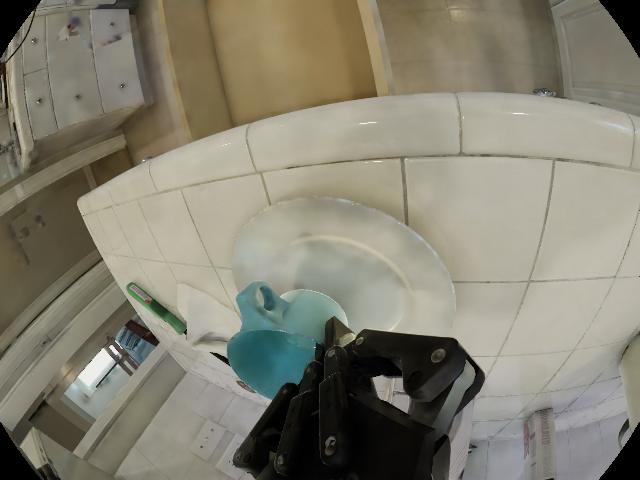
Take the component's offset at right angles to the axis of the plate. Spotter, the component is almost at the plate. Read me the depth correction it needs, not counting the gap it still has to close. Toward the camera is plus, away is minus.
+11.1 mm

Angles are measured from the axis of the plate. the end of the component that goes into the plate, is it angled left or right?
left

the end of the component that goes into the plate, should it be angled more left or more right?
right

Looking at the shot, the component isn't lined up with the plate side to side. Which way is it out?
Left

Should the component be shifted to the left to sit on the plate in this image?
No

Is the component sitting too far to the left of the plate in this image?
Yes

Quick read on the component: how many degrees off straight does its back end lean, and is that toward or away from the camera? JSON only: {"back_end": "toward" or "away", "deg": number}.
{"back_end": "toward", "deg": 10}

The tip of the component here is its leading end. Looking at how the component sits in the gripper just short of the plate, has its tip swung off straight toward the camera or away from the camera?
Its tip has swung 10° away from the camera.

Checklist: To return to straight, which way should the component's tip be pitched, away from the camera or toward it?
The tip should be pitched 10° toward the camera.
